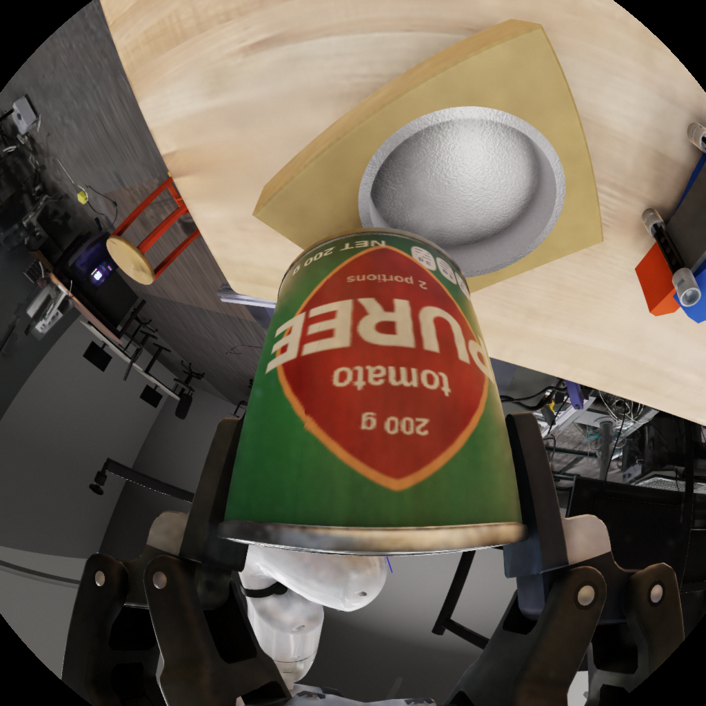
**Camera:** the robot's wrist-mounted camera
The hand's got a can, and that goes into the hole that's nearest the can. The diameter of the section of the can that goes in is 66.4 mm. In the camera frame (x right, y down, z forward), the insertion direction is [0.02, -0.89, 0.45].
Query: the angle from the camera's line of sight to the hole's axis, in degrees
39.2
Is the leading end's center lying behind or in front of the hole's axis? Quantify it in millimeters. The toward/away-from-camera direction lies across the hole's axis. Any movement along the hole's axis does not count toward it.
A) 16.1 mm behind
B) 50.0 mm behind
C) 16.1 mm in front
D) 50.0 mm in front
A
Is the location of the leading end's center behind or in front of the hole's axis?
behind
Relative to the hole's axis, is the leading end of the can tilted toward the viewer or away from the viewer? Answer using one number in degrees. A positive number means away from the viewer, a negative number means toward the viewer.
+11.8
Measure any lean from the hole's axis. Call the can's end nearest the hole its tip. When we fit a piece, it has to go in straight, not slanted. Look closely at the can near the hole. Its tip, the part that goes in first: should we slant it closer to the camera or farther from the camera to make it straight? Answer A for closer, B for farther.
A
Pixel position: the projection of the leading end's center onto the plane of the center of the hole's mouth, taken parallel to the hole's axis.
[372, 255]
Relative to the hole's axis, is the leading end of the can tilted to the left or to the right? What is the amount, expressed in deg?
2.4° left
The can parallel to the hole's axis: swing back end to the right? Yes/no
no
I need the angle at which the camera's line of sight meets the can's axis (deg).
43.6
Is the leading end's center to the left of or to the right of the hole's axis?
left
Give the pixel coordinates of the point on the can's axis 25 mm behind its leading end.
[374, 371]
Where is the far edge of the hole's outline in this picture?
[468, 271]
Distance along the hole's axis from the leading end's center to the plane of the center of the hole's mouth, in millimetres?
27.9 mm
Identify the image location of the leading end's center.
[374, 312]
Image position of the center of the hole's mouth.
[467, 209]
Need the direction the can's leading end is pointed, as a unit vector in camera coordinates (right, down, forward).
[0.04, -0.78, 0.63]
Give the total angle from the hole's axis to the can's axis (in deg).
12.1
